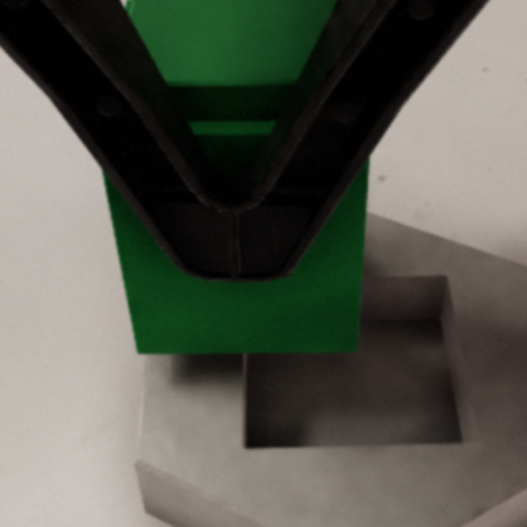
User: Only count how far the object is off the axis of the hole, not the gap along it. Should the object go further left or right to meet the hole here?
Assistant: right
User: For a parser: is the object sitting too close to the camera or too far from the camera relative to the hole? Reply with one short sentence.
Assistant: It is too far from the camera.
